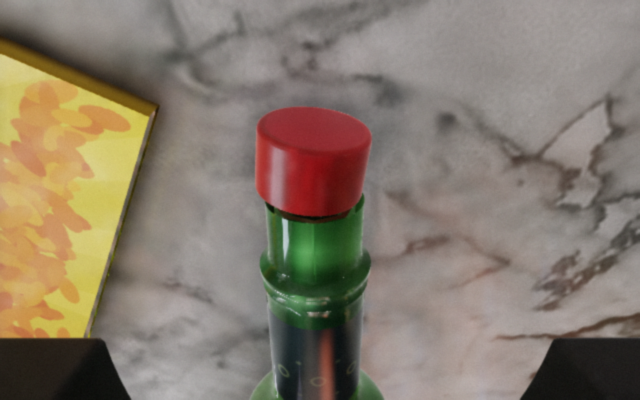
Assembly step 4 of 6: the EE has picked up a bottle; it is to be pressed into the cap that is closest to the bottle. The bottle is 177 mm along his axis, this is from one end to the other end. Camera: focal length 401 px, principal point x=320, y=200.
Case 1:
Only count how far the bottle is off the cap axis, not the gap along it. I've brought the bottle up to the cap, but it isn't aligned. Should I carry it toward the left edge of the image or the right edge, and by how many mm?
The left edge, 1.5 mm
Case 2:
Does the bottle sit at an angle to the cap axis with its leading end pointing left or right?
left
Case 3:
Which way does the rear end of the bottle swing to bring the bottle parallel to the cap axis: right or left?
left
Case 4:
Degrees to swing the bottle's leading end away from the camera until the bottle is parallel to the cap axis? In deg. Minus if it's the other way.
-4
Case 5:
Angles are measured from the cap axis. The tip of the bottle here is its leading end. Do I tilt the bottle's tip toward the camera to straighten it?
Yes.
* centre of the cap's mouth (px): x=309, y=185
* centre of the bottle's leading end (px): x=314, y=197
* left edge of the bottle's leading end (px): x=265, y=196
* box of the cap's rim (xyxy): [257, 160, 360, 215]
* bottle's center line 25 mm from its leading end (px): x=315, y=283
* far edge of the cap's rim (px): x=312, y=161
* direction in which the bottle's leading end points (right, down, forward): [0.00, -0.88, -0.48]
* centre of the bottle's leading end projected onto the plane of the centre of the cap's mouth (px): x=316, y=185
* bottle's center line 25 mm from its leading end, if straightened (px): x=305, y=278
